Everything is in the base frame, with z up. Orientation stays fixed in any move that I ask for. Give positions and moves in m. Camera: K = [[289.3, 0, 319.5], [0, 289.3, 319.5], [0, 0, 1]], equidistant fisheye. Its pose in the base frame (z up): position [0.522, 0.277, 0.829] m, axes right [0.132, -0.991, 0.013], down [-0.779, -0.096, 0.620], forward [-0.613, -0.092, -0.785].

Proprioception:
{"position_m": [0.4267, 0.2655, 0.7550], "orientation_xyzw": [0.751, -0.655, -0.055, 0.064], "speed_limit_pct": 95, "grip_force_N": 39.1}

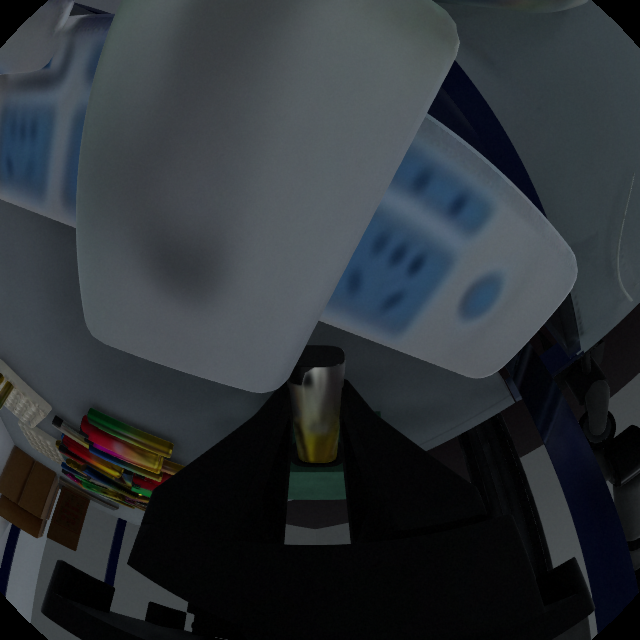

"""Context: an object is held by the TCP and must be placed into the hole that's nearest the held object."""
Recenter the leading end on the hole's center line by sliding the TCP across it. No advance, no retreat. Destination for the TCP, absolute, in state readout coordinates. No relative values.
[0.4267, 0.2657, 0.7523]
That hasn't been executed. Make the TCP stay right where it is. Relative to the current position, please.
[0.0000, 0.0000, 0.0000]
